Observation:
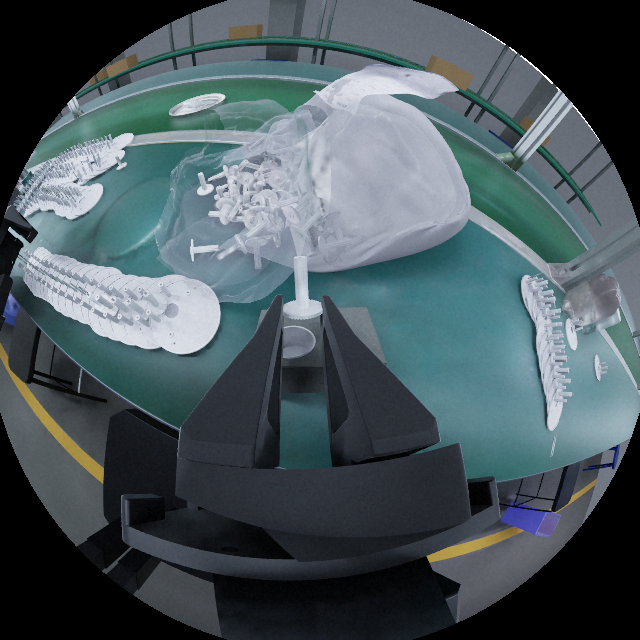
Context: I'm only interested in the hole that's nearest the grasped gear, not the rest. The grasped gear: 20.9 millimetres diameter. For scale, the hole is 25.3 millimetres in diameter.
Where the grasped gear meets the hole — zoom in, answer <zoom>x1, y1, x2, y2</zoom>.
<zoom>170, 190, 380, 400</zoom>
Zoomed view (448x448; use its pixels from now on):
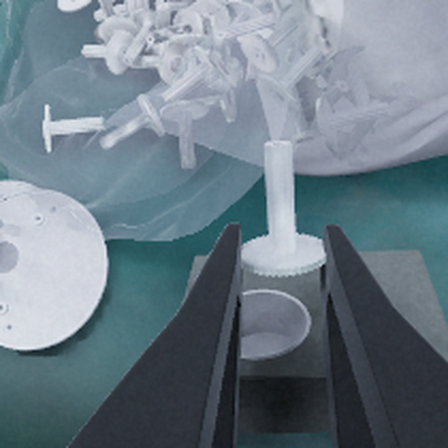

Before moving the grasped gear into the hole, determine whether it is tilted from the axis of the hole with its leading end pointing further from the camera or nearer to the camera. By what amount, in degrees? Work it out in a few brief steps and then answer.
If it were straight, the grasped gear would be seen about 54° from end-on
It's seen about 65° from end-on
Its rear end leans 65 - 54 = 11° further from the camera, so its leading end points nearer to the camera
So: nearer, 11°

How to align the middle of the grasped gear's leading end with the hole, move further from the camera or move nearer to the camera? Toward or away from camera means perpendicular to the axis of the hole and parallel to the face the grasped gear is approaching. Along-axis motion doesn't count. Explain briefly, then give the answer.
Leading end at (283, 261), hole at (259, 321)
Gap along the axis ≈ 23.8 mm
Pushed straight in, it lands at (287, 335)
Its miss has a component of 15.6 px nearer to the camera
Scale that way ≈ 2.6 px/mm
Offset = 15.6 / 2.6 = 6.0 mm
So: further

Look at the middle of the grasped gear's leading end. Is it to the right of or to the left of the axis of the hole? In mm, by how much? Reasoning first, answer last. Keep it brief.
Leading end at (283, 261), hole at (259, 321)
Gap along the axis ≈ 23.8 mm
Pushed straight in, it lands at (287, 335)
Its miss has a component of 26.3 px to the right
Scale that way ≈ 3.77 px/mm
Offset = 26.3 / 3.77 = 7.0 mm
So: right, 7.0 mm

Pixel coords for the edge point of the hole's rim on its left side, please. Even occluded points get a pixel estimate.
(213, 325)

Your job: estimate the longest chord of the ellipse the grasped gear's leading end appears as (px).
91 px

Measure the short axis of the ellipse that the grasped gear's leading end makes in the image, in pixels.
38 px

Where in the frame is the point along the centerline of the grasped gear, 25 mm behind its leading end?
(278, 154)

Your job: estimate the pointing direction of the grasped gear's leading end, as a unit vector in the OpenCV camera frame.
[0.02, 0.89, 0.45]

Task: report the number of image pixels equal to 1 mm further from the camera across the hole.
2.5

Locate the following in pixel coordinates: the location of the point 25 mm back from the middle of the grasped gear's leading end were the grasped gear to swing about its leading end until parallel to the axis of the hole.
(279, 161)

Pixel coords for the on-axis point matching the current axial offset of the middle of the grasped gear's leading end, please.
(252, 248)
